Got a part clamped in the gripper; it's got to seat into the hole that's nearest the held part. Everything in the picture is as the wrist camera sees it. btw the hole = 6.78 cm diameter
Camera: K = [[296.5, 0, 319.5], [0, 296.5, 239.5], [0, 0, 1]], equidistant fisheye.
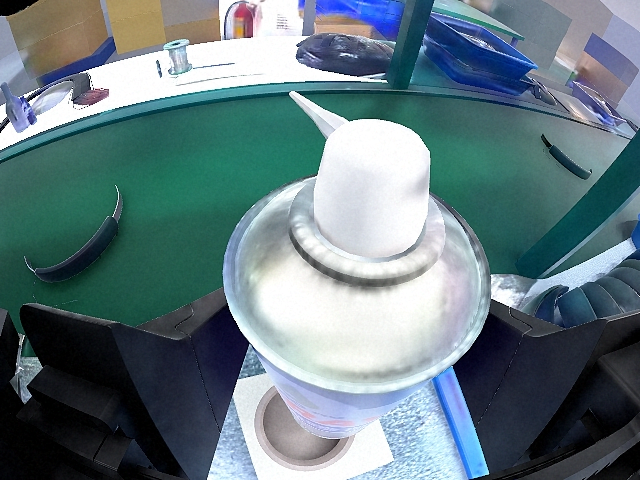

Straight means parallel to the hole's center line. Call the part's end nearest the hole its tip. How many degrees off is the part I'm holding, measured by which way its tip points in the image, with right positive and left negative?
6°
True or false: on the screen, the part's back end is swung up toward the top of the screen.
True
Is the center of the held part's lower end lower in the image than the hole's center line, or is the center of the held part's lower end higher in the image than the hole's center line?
higher
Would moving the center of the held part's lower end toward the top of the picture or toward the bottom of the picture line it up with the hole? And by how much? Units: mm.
23 mm down
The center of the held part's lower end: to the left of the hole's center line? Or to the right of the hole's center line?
right
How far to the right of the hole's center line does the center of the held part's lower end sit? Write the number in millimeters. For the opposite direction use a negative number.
19
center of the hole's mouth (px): (306, 423)
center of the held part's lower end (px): (334, 393)
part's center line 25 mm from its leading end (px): (335, 386)
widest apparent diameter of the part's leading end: 93 px
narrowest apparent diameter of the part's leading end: 87 px
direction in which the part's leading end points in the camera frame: [0.00, 0.66, 0.75]
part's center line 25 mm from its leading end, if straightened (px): (339, 391)
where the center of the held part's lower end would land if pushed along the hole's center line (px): (331, 394)
